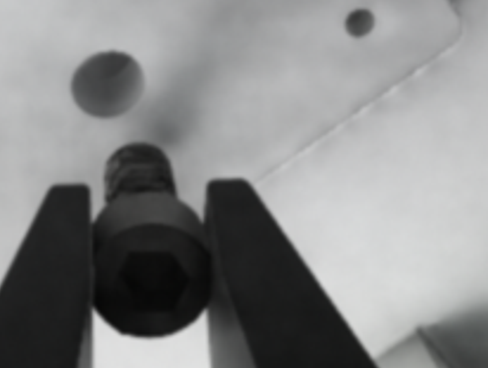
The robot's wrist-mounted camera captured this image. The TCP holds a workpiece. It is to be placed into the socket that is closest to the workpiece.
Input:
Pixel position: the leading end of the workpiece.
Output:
(137, 172)
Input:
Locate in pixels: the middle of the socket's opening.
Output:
(109, 85)
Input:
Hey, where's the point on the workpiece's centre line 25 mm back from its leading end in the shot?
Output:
(149, 267)
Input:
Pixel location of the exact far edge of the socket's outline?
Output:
(118, 116)
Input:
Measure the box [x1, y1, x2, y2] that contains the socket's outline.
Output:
[72, 52, 145, 117]
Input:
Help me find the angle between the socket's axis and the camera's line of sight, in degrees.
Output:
28°
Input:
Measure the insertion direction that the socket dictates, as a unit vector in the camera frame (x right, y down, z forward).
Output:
[-0.16, -0.42, 0.89]
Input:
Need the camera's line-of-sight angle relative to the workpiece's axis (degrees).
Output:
22°
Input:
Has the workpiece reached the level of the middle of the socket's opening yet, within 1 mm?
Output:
no
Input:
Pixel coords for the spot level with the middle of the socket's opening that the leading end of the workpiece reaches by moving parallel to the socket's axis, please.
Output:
(130, 149)
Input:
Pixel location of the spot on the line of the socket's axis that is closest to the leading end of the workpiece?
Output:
(115, 107)
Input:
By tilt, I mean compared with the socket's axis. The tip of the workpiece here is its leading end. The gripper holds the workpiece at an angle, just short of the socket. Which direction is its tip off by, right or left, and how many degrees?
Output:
Right, 4 degrees
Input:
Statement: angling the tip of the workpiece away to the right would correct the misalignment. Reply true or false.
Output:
false
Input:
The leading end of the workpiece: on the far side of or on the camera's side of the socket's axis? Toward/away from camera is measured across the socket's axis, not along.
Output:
far side
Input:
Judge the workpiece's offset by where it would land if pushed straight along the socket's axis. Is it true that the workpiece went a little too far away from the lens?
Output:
Yes
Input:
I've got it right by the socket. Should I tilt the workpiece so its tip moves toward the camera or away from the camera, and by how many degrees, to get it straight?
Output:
Tip toward the camera, 10°
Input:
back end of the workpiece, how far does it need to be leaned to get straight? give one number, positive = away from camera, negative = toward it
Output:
+10°
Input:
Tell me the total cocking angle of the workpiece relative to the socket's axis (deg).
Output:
11°
